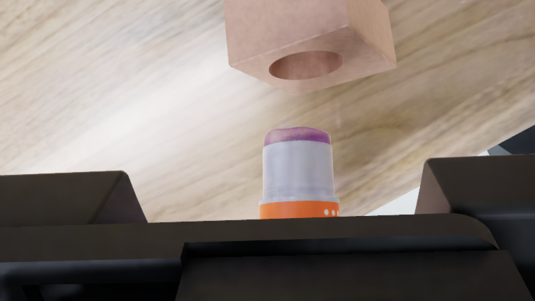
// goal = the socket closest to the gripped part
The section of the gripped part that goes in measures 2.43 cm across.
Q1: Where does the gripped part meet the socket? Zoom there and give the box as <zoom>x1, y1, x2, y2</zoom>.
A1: <zoom>150, 20, 370, 240</zoom>
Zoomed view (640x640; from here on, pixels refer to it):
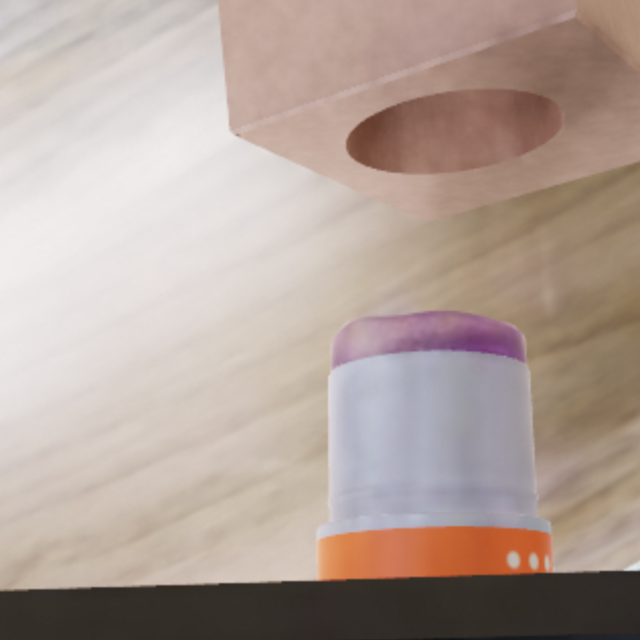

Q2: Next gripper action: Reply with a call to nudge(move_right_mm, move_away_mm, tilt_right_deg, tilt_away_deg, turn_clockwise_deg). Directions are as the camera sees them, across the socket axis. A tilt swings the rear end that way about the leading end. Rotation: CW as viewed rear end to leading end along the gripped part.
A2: nudge(6.3, 0.8, 5, 1, 0)

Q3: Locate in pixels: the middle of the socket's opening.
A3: [454, 134]

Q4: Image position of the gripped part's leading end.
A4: [426, 328]

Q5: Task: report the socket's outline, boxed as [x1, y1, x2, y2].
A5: [345, 88, 563, 174]

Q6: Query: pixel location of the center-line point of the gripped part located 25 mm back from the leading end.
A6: [432, 534]

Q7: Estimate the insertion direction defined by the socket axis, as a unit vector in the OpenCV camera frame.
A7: [-0.10, -0.97, 0.21]

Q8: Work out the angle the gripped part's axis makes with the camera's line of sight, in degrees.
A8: 75°

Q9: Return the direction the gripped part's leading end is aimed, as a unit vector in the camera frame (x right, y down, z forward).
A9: [-0.02, -0.98, 0.22]

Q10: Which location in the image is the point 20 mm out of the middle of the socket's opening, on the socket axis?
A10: [473, 288]

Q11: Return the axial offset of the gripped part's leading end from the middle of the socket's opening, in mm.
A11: 24 mm

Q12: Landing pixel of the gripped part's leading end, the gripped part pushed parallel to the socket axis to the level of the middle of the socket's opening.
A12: [404, 139]

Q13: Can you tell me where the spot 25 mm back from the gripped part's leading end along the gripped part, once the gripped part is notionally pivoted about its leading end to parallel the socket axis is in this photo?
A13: [450, 534]
